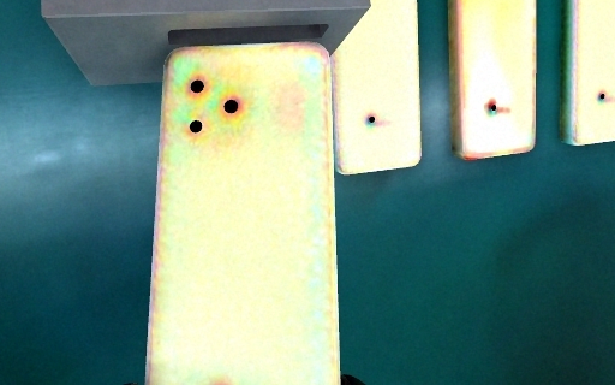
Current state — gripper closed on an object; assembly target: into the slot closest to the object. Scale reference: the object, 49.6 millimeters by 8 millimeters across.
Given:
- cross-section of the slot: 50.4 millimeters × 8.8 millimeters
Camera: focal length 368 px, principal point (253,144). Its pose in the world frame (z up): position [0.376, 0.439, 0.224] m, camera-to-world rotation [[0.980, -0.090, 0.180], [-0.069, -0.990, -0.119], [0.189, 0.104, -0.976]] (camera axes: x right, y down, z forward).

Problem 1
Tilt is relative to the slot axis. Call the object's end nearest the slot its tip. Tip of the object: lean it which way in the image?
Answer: Left

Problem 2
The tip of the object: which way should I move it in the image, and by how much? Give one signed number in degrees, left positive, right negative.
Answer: 8°

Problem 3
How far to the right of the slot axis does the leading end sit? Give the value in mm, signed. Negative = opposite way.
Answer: -1.8

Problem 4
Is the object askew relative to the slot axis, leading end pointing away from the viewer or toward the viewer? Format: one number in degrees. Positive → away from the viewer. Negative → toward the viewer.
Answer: 0

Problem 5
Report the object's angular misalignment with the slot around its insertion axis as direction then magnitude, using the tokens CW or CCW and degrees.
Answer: CCW 16

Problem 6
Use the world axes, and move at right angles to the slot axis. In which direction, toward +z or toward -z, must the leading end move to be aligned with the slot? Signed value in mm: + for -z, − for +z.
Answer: 1.8

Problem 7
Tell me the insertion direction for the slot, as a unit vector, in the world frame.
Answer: [-0.01, 0.95, -0.32]

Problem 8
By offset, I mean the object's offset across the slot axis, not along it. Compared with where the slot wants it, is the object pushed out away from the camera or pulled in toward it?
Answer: Pulled in

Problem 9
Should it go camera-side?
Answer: No.
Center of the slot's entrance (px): (250,34)
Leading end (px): (246,47)
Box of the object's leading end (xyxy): [170, 38, 322, 56]
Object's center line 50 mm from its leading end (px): (243,215)
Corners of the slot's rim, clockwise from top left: (167,29), (330,23), (321,37), (168,44)
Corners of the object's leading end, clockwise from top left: (170,45), (322,38), (320,50), (178,56)
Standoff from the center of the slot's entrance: 5.5 mm
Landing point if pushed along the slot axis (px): (244,31)
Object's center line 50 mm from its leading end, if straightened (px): (269,213)
